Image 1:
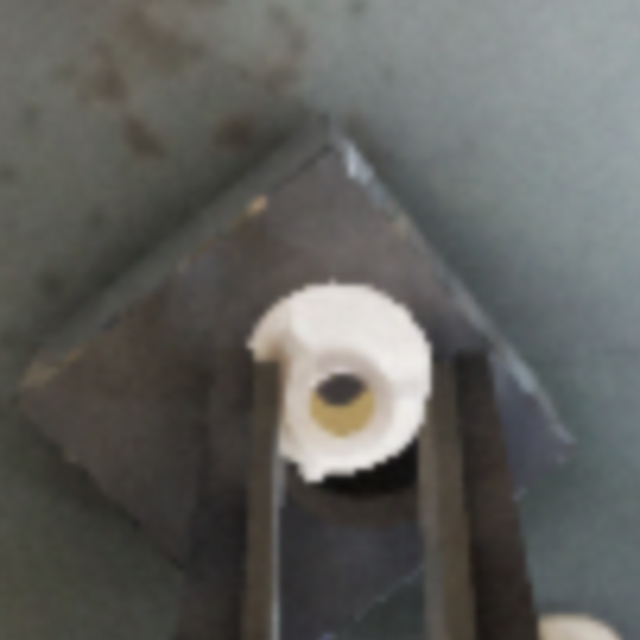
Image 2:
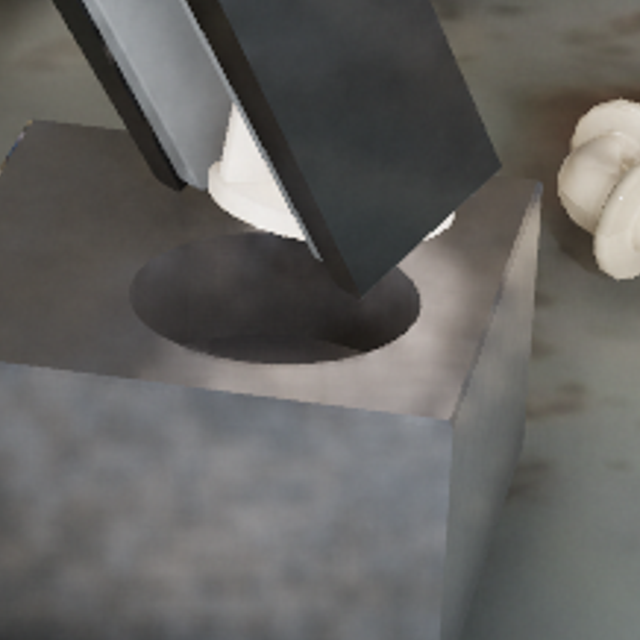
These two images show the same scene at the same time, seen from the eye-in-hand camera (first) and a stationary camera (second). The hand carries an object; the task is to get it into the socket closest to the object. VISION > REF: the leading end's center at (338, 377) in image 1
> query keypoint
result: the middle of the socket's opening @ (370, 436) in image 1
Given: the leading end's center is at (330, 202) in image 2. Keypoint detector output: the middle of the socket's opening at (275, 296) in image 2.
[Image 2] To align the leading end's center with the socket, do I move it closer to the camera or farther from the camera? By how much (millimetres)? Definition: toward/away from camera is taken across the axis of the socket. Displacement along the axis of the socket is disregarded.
closer, 10 mm
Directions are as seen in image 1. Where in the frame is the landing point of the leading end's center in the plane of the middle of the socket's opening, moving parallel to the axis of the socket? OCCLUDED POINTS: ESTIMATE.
(337, 364)
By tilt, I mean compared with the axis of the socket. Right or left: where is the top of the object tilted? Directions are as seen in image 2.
right
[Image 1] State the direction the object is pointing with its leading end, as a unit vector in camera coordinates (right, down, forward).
[-0.14, -0.25, 0.96]
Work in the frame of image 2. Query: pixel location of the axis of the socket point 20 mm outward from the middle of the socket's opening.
(283, 104)
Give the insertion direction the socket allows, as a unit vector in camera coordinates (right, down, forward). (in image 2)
[-0.04, 0.88, 0.47]
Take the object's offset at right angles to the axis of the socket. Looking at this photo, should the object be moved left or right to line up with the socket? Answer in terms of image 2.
It should be moved left.
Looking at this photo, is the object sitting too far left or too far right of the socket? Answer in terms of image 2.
It's sitting too far right.
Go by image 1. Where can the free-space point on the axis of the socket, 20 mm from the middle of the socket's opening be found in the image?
(380, 493)
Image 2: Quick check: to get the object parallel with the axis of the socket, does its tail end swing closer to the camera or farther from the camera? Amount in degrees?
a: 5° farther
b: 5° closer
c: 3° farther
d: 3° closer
b
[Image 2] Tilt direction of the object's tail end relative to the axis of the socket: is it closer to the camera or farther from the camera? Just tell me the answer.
farther
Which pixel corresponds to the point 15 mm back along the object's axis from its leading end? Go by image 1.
(341, 400)
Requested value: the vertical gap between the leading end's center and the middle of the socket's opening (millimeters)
5 mm
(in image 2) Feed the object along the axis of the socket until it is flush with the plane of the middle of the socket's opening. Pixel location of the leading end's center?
(327, 252)
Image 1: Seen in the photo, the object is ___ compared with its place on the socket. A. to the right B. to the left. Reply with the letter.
B
